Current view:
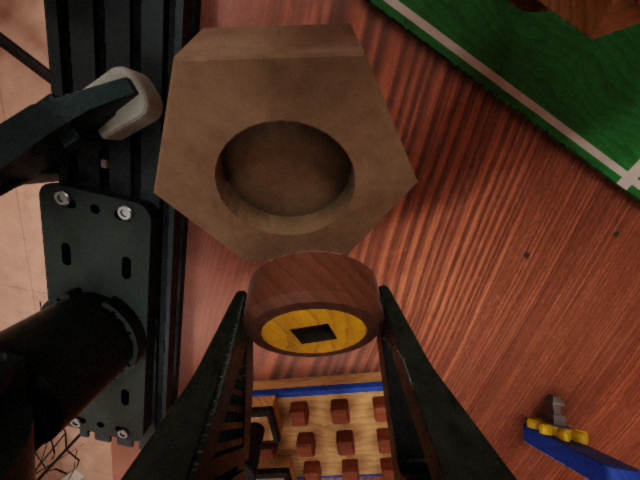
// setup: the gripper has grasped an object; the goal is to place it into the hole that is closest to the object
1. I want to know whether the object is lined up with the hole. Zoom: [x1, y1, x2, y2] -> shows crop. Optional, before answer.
[80, 70, 430, 420]
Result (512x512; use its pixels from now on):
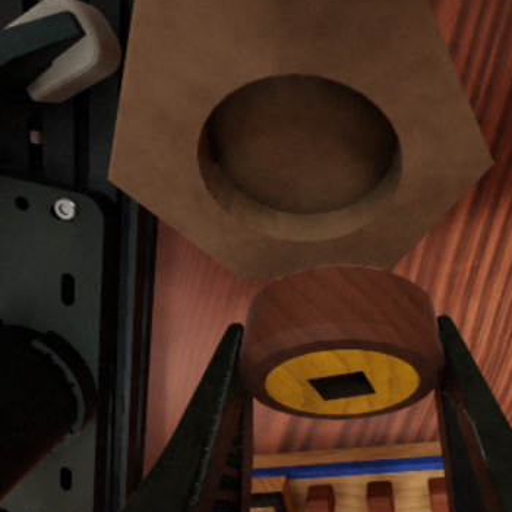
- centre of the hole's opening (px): (302, 173)
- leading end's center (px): (341, 317)
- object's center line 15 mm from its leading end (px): (342, 367)
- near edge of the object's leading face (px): (345, 260)
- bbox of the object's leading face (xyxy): [251, 260, 429, 357]
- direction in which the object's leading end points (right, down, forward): [-0.03, -0.75, 0.66]
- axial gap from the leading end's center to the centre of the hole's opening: 24.4 mm
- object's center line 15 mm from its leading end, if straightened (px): (342, 367)
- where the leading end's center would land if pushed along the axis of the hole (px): (339, 252)
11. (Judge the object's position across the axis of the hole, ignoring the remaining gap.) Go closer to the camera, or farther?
Closer.
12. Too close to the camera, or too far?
Too far.
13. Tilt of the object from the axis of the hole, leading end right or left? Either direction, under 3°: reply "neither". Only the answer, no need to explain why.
neither
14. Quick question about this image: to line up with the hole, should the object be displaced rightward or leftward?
It should be displaced leftward.
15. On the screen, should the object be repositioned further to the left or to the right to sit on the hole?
It should be repositioned further to the left.
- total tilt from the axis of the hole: 1°
